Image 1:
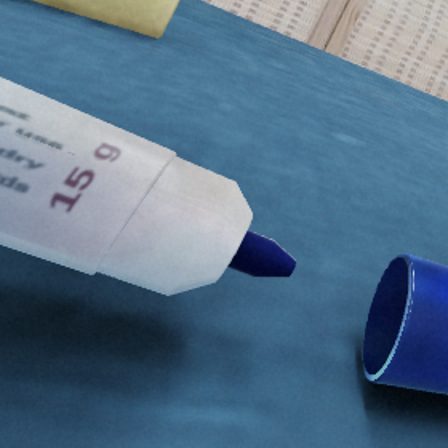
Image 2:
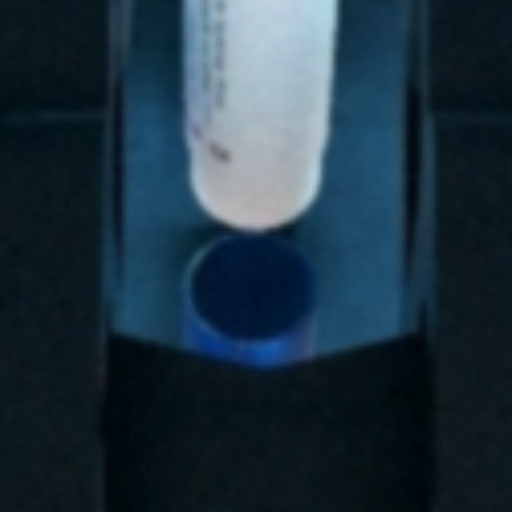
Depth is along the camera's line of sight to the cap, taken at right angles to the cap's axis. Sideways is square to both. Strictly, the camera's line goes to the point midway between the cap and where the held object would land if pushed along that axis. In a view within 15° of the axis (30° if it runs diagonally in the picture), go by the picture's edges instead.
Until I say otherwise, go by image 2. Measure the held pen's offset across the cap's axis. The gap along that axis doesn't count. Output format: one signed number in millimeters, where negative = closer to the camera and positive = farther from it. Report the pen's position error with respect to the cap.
-2
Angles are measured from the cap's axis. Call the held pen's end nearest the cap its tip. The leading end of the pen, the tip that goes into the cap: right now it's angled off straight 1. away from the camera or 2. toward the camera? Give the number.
1
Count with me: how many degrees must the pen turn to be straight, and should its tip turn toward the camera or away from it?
6 degrees, toward the camera.
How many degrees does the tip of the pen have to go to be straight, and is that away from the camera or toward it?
6°, toward the camera
